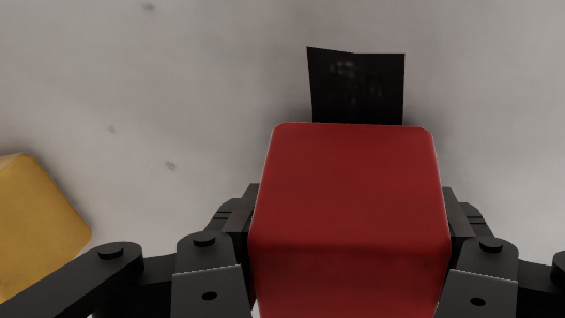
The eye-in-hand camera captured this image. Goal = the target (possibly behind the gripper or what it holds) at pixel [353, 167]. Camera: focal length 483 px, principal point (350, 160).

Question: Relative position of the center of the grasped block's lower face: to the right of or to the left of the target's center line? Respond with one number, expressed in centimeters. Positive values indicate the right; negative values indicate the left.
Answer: 0.0
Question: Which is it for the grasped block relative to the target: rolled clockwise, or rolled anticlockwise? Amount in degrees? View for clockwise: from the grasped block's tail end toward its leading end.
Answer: clockwise, 1°
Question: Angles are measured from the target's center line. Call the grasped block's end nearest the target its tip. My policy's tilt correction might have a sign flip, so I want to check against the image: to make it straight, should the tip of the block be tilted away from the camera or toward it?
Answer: The tip should be tilted away from the camera.
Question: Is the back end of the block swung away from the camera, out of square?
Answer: Yes
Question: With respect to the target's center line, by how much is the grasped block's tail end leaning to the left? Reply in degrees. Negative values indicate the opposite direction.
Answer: -12
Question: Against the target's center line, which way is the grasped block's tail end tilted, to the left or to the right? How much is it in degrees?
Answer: right, 12°
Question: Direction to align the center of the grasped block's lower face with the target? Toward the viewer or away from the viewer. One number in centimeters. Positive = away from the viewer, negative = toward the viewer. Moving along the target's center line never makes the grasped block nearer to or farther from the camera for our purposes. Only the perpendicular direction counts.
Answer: 0.1
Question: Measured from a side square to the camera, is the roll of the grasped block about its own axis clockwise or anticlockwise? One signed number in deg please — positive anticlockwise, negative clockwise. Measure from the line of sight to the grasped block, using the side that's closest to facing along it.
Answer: -1
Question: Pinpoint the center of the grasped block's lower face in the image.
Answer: (350, 177)
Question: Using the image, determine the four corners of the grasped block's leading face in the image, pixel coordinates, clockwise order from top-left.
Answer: (273, 118), (431, 124), (413, 226), (283, 222)
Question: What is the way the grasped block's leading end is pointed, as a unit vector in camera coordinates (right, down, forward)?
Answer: [0.02, -0.66, 0.75]
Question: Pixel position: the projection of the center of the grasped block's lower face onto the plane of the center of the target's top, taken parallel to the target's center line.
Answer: (354, 166)
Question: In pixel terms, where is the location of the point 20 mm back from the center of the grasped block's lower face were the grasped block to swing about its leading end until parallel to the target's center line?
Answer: (336, 218)
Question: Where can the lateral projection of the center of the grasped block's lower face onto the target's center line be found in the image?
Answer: (349, 179)
